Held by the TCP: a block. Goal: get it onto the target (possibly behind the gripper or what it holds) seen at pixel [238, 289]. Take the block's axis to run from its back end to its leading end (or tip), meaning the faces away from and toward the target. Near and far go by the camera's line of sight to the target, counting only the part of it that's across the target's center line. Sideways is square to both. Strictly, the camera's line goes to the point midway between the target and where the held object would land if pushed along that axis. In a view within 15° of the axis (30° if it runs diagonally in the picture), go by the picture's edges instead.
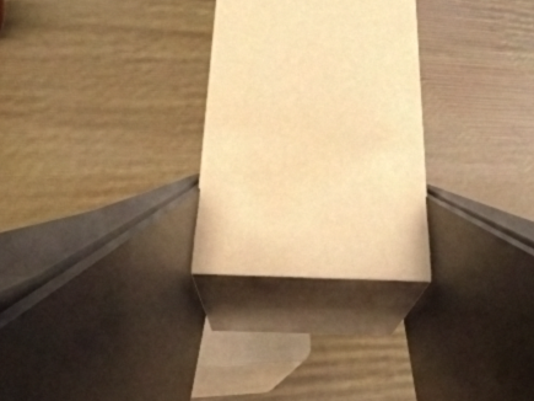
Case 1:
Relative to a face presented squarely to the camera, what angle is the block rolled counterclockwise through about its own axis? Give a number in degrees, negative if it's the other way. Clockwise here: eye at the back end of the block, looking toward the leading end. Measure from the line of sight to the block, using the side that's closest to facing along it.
4
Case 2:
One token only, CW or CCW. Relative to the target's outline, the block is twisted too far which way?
CW
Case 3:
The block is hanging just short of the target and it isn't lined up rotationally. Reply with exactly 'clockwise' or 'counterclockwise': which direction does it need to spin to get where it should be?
counterclockwise
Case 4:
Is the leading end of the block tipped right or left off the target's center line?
Right
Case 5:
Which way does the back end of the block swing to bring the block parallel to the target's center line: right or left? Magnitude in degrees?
11° right
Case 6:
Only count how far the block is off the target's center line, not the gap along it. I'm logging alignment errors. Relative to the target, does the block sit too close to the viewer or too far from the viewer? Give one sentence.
It sits too far from the viewer.
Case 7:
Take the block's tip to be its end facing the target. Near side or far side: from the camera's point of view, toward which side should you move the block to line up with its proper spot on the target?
Near side
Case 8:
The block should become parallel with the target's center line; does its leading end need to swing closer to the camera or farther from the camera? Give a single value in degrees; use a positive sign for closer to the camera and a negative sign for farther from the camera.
10
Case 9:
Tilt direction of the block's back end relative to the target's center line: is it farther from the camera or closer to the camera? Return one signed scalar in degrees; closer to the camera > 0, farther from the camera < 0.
10
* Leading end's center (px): x=306, y=163
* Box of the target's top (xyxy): [164, 218, 314, 368]
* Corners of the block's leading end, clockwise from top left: x=235, y=20, x=382, y=28, x=391, y=336, x=211, y=331
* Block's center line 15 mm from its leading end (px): x=310, y=117
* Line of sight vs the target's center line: 23°
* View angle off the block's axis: 28°
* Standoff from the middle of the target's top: 26.3 mm
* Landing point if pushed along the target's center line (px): x=270, y=225
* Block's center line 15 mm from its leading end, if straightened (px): x=333, y=115
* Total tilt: 15°
